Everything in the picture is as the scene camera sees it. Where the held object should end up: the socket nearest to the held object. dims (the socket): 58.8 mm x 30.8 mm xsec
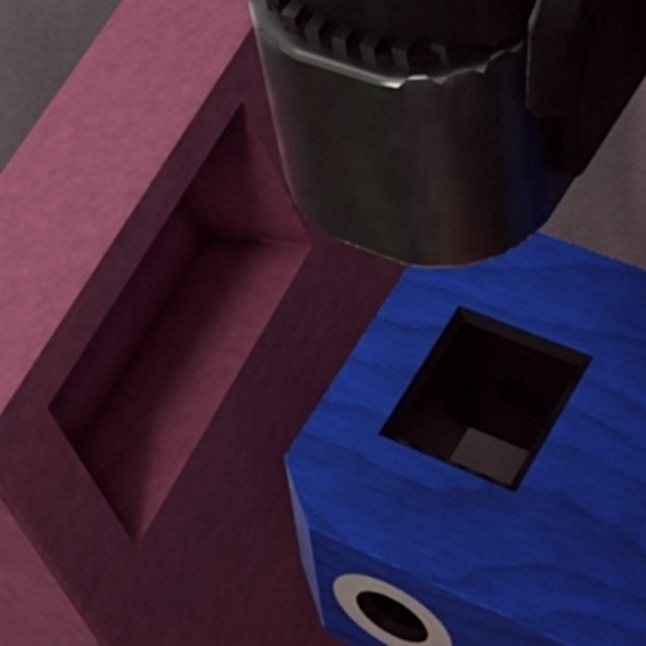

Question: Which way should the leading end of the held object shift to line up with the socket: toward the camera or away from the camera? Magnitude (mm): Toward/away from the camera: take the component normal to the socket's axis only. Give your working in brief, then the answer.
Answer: Leading end at [363, 402], socket at [190, 320]
Gap along the axis ≈ 23.6 mm
Pushed straight in, it lands at [223, 379]
Its miss has a component of 41.9 px away from the camera
Scale that way ≈ 3.88 px/mm
Offset = 41.9 / 3.88 = 10.8 mm
Answer: Toward, 10.8 mm

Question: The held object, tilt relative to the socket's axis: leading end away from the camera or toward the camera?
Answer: Toward

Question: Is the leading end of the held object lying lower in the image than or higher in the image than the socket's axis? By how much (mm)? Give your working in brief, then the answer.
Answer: Leading end at [363, 402], socket at [190, 320]
Gap along the axis ≈ 23.6 mm
Pushed straight in, it lands at [223, 379]
Its miss has a component of 53.8 px down in the image
Scale that way ≈ 6.9 px/mm
Offset = 53.8 / 6.9 = 7.8 mm
Answer: Lower, 7.8 mm

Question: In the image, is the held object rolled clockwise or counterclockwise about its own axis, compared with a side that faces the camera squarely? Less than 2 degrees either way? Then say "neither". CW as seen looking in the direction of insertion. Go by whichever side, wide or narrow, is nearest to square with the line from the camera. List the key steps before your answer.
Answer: Across its leading end, its midline runs from [288, 520] to [433, 291]
Square to the camera, that would run from [305, 544] to [421, 260]
So it's rolled about 30° clockwise
Answer: Clockwise

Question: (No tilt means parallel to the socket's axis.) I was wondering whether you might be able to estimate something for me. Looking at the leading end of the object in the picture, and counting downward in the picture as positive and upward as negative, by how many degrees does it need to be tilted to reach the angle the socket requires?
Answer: +13°

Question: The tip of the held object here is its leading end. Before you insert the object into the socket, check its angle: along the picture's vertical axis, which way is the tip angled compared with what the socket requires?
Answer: Up

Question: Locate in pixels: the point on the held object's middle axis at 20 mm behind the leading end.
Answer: [495, 457]

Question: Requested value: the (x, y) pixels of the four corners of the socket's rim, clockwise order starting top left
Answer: [241, 101], [312, 245], [136, 548], [47, 407]

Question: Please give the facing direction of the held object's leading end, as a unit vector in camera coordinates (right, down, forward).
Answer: [-0.82, -0.32, 0.48]

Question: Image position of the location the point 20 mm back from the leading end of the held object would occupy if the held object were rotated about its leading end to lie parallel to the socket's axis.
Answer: [493, 423]
